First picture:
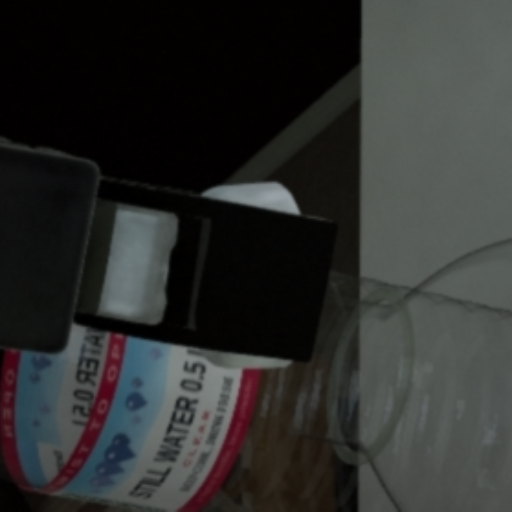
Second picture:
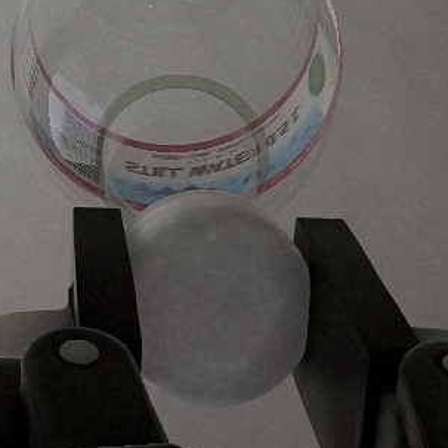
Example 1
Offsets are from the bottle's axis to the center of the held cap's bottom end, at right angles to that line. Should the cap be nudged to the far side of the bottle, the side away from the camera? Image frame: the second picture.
No
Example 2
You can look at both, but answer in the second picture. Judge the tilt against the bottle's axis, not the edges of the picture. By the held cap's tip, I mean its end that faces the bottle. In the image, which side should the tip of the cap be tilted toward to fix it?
Right
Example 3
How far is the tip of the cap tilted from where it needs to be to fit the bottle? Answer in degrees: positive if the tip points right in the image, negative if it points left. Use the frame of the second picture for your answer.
-6°
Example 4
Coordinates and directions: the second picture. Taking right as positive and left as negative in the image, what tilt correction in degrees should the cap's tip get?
6°
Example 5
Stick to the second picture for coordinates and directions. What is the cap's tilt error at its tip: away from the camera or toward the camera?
The tip is off by 14° away from the camera.
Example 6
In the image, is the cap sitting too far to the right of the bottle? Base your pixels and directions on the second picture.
Yes
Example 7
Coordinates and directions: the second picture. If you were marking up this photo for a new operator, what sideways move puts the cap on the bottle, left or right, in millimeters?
Left, 2.2 mm
